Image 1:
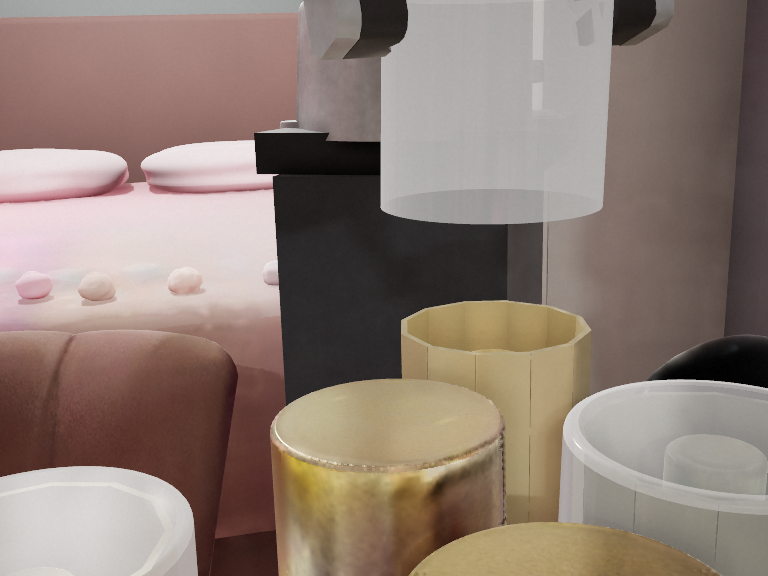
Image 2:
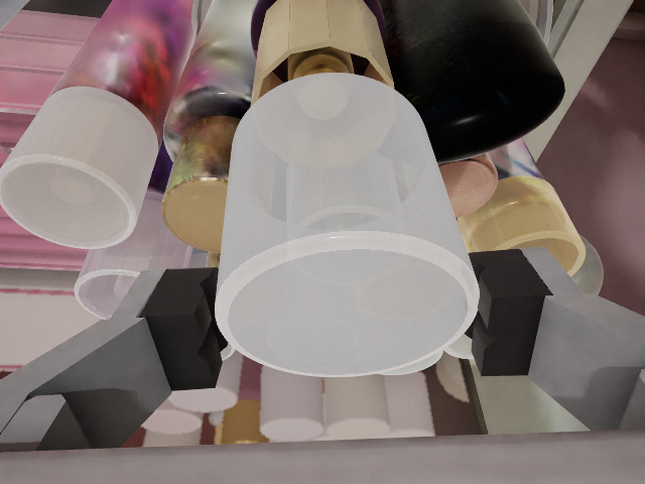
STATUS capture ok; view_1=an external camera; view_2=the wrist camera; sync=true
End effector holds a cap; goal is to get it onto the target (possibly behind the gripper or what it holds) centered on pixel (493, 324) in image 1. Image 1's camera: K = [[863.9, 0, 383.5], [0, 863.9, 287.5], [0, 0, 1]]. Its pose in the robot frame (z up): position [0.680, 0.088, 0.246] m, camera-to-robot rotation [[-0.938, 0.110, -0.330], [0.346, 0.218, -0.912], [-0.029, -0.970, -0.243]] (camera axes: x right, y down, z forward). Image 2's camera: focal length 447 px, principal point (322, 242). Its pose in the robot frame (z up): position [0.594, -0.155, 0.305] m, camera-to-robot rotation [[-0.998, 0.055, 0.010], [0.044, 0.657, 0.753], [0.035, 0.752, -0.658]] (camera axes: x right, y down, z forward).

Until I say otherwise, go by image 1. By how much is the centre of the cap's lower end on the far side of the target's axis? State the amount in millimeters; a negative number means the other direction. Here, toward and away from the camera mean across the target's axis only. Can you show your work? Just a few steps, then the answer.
Image 1: leading end at (490, 205), target at (493, 324)
Image 2: leading end at (330, 163), target at (324, 114)
Let g be the gap along the axis, d the offset away from image 1's camera, and s the offset to the right in image 1
s ≈ -0.8 mm
In image 1 it looks 26.5 mm out along the axis: 0.96 g + 0.28 d = 26.5
In image 2 it looks 12.0 mm out along the axis: 0.54 g - 0.74 d + 0.4 s = 12.0
Solving: g = 26.8 mm, d = 2.9 mm
So: 2.9

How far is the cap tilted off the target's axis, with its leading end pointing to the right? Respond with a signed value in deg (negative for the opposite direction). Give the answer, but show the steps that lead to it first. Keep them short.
Leading end at (490, 205)
30 mm back along its center line: (492, 66)
If it were straight, that would be at (490, 66)
The difference has a component of 2.0 px to the right
At about 4.7 px/mm, that's 2.0 / 4.7 = 0.4 mm
Its back end leans asin(0.4 / 30) = 1° that way, so its leading end points to the left
So: -1

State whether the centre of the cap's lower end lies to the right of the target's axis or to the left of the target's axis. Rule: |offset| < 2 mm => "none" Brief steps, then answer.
Leading end at (490, 205), target at (493, 324)
Gap along the axis ≈ 26.8 mm
Pushed straight on, it lands at (489, 320)
Its miss has a component of 3.6 px to the left
Scale that way ≈ 4.41 px/mm
Offset = 3.6 / 4.41 = 0.8 mm
So: none

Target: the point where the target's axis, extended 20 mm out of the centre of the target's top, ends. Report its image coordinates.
(493, 237)

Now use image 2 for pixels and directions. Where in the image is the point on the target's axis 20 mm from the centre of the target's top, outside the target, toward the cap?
(326, 156)

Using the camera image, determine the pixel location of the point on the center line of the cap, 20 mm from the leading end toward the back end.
(335, 221)

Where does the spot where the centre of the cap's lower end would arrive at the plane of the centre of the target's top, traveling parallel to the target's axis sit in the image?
(325, 104)
